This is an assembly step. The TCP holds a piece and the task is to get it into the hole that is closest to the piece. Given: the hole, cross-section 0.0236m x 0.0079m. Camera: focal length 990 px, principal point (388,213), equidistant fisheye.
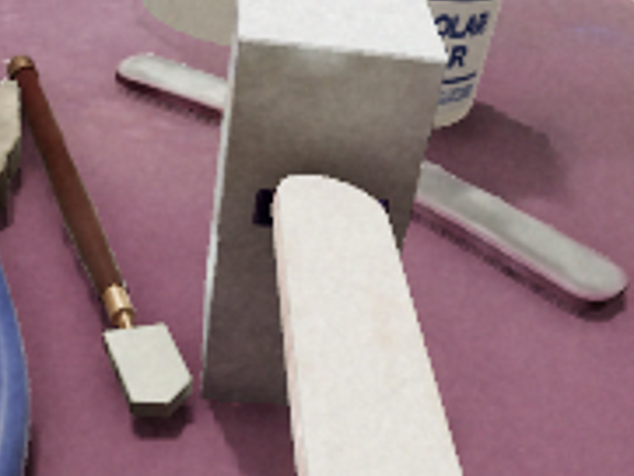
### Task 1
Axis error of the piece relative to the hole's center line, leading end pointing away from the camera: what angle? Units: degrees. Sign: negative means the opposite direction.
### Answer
6
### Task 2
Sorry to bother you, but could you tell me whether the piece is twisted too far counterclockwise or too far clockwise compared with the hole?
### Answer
Clockwise
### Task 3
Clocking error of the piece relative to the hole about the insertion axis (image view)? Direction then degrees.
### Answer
CW 10 deg
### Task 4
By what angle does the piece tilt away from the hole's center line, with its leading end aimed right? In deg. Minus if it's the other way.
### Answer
-2
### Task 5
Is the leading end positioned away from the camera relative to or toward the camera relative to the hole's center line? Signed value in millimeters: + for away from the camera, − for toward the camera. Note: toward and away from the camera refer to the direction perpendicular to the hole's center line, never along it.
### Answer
-12
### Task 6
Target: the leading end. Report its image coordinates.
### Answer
(325,186)
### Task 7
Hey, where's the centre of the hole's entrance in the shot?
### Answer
(321,212)
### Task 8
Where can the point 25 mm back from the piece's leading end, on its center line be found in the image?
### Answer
(339,262)
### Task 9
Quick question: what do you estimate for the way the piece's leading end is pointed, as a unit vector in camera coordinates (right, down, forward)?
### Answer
[-0.14, -0.49, 0.86]
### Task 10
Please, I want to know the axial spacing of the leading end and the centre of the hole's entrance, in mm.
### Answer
9
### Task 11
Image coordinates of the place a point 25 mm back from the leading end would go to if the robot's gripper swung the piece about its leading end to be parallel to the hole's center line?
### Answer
(336,275)
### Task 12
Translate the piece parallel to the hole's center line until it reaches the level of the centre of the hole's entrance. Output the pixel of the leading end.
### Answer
(322,158)
